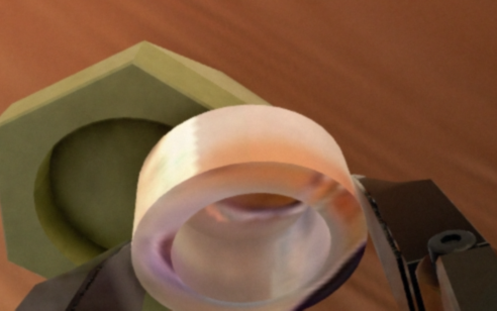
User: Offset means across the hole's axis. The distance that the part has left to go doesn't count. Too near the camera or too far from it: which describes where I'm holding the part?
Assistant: Too near the camera.
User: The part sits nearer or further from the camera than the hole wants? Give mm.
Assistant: Nearer, 15 mm.
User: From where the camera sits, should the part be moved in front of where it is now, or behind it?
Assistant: behind
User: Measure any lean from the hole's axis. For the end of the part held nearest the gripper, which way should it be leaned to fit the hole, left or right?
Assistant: left
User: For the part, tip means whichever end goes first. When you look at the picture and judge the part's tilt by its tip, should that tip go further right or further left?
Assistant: The tip should go further right.
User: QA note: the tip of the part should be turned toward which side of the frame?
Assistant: Right
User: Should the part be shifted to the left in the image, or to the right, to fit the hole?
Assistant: It should be shifted to the left.
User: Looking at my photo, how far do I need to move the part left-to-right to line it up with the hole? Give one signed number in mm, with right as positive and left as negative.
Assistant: -25 mm
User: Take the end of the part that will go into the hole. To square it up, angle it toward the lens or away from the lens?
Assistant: Away from the lens
